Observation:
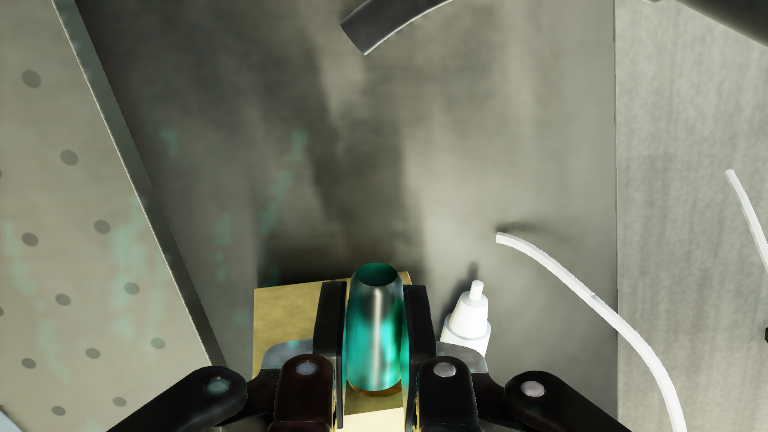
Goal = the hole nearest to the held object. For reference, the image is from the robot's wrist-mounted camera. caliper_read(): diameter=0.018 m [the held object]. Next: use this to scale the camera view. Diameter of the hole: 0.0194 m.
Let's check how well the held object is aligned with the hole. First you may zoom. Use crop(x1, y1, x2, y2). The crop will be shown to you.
crop(250, 222, 460, 432)
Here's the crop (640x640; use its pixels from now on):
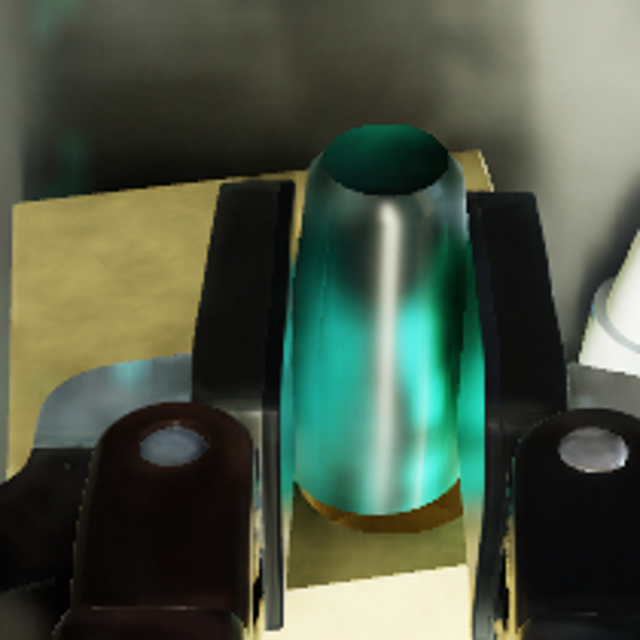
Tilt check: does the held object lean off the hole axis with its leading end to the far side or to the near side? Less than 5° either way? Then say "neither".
neither
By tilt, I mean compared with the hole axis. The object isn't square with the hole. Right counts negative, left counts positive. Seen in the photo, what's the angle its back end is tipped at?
-2°
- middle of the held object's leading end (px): (376, 446)
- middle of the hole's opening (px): (395, 460)
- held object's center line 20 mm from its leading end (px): (376, 284)
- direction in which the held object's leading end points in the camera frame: [-0.01, 0.86, 0.51]
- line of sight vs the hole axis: 46°
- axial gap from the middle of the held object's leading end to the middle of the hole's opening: 1.9 mm
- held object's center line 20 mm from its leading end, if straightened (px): (369, 283)
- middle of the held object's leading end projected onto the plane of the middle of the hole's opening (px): (376, 460)
